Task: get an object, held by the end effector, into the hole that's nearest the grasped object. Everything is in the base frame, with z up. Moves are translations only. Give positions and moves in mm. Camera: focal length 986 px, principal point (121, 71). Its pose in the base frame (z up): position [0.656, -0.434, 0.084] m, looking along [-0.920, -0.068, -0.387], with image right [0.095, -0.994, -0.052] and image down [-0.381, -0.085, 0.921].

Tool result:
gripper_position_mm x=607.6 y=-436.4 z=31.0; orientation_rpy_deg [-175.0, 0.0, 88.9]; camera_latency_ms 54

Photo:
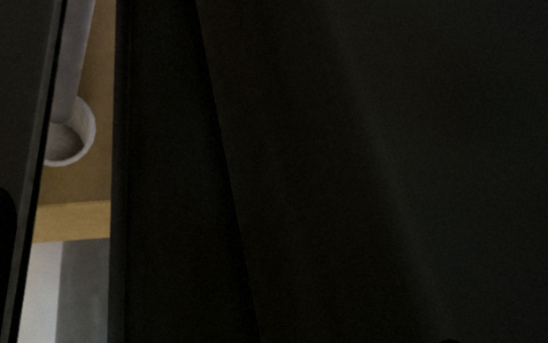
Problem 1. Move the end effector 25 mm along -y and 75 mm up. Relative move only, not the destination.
x=0.0 y=-25.0 z=75.0
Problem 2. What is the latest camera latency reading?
54 ms
